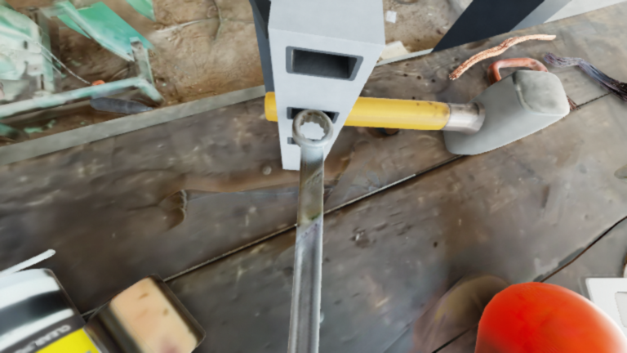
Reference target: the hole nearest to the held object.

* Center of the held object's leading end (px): (312,112)
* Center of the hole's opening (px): (312,115)
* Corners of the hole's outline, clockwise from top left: (290,107), (335,112), (331,122), (290,118)
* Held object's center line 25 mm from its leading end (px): (310,154)
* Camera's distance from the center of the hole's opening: 11.7 cm
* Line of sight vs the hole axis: 57.8 degrees
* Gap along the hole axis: 0 mm
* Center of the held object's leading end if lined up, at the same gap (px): (312,116)
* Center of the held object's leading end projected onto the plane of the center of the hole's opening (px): (312,112)
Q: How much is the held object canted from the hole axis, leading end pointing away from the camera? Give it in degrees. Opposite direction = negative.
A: 1.1
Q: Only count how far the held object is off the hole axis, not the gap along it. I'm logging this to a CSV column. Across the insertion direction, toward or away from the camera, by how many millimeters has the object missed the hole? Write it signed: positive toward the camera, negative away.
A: 4
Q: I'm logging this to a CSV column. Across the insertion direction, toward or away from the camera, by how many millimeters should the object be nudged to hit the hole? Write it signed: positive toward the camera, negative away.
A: -4
